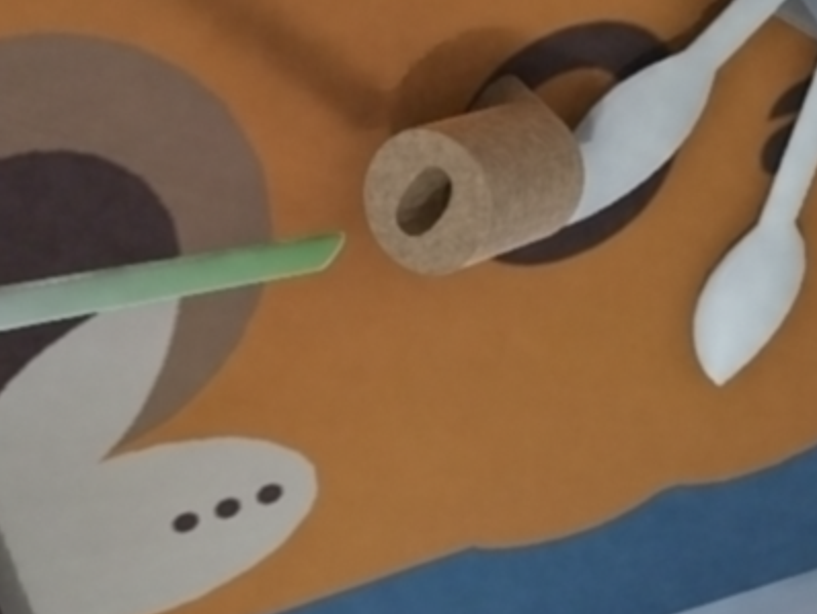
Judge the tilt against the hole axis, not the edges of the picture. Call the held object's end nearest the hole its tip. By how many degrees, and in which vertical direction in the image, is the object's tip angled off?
4.2° down
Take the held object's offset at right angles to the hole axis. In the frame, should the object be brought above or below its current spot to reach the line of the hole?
Above
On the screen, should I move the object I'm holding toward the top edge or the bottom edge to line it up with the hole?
top
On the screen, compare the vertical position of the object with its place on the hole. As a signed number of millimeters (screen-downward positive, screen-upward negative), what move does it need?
-3 mm
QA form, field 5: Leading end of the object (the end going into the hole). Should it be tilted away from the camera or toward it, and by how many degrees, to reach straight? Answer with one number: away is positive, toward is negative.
-6.3°
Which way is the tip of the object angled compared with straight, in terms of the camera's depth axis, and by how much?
Away from the camera, 6.3°
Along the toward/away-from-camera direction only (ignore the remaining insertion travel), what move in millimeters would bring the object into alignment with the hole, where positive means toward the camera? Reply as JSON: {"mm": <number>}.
{"mm": 9}
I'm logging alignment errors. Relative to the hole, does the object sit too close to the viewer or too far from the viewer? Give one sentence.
It sits too far from the viewer.
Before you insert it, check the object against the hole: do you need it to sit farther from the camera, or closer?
Closer
